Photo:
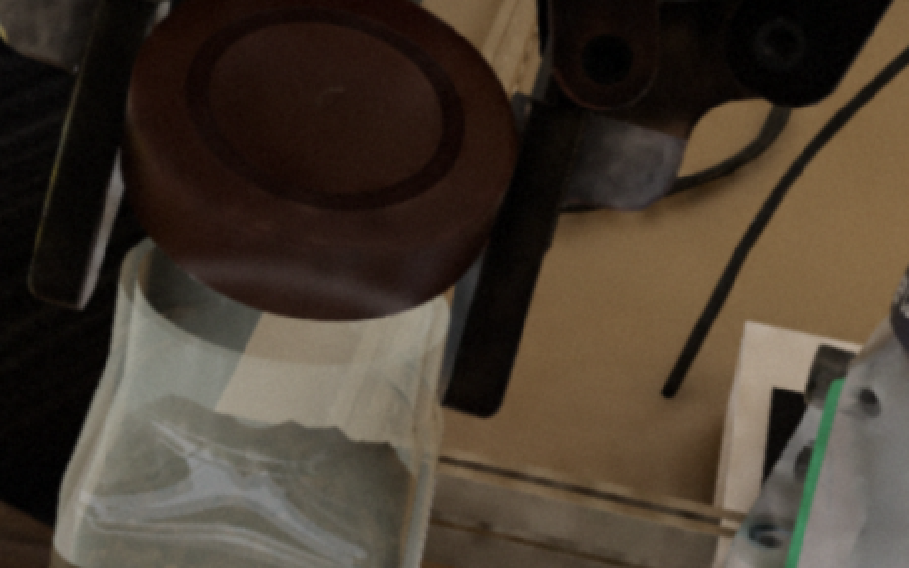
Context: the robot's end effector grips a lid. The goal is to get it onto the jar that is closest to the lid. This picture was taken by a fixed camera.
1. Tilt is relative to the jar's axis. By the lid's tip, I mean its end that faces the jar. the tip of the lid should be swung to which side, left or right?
right
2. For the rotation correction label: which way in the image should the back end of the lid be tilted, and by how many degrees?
Left, 4°
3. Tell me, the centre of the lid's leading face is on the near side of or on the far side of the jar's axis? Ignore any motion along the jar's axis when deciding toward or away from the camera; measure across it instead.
far side
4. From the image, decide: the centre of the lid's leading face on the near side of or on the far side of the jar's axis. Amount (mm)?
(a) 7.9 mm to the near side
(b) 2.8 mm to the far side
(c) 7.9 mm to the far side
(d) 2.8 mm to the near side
c
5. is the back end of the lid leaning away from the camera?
no
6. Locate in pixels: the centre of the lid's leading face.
(307, 176)
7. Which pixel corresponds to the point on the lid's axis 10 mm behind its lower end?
(322, 118)
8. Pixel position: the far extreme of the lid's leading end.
(332, 48)
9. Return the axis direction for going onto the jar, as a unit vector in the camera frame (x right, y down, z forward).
[-0.12, 0.92, 0.38]
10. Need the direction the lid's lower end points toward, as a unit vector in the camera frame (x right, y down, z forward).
[-0.14, 0.69, 0.71]
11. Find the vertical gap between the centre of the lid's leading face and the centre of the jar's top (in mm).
11.3
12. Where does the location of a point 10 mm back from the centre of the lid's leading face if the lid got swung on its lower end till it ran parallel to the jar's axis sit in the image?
(319, 98)
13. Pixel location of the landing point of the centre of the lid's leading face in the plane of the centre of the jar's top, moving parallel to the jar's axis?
(293, 263)
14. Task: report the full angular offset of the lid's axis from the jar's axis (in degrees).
23
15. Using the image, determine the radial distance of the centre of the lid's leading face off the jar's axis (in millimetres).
7.9
